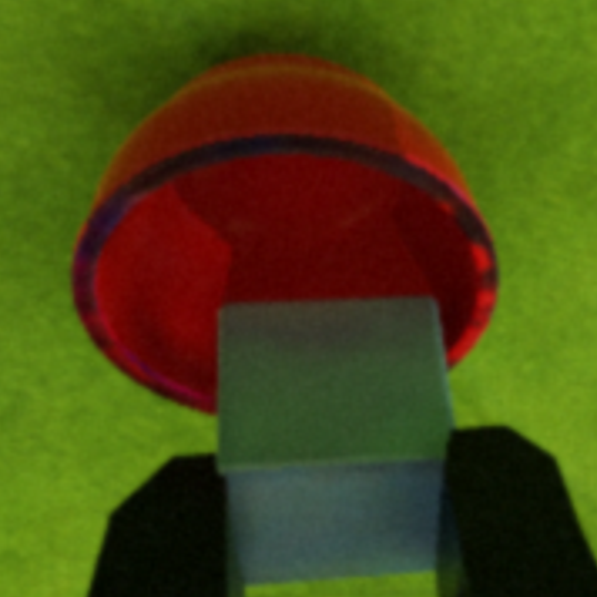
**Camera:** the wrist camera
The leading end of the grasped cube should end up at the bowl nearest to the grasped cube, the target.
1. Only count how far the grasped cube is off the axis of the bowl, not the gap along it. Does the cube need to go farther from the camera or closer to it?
Closer to the camera, by 9.9 mm.

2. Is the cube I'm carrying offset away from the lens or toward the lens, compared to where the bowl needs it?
It's offset away from the lens.

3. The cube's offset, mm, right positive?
3.9 mm

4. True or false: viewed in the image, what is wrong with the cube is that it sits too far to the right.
True
